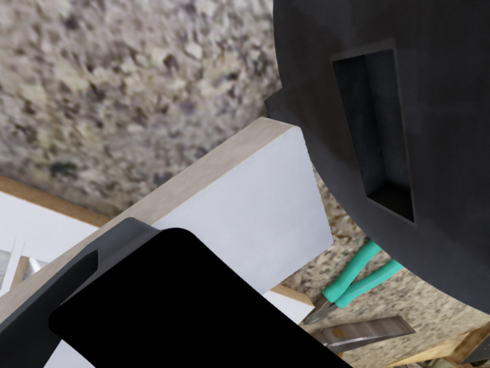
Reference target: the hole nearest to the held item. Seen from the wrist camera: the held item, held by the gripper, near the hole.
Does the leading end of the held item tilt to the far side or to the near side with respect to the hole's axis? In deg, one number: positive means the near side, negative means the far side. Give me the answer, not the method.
-7
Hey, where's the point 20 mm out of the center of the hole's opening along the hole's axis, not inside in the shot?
(321, 179)
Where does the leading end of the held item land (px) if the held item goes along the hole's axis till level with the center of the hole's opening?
(373, 142)
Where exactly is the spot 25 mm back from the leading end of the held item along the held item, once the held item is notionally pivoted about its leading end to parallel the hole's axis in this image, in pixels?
(241, 224)
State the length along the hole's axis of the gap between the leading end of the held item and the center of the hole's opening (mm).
26.1 mm
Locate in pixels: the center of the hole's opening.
(375, 146)
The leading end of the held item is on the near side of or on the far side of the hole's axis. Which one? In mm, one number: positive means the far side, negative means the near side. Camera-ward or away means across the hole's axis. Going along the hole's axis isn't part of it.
-0.2
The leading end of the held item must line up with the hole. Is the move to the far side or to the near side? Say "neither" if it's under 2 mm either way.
neither
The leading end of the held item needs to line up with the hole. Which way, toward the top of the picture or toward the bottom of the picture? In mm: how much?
down, 1.6 mm
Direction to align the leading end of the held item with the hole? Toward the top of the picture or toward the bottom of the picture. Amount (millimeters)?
down, 1.6 mm
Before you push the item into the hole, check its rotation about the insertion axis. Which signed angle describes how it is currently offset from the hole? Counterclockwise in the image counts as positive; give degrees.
-7°
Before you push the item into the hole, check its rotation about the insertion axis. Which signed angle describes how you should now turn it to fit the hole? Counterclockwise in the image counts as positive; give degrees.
+7°
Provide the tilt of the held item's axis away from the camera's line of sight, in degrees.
70 deg
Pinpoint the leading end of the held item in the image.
(303, 185)
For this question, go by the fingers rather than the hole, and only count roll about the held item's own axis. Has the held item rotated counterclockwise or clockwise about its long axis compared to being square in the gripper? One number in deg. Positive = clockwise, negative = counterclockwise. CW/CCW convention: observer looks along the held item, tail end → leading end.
+5
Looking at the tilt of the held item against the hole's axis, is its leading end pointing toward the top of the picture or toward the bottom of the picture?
up
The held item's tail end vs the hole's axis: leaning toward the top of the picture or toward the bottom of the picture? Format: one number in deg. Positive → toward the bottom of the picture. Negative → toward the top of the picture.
+3
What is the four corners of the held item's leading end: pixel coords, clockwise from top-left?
(265, 114), (300, 122), (335, 243), (305, 220)
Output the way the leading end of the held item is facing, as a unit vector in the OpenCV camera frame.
[0.82, -0.57, 0.02]
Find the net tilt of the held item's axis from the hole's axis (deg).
7 deg
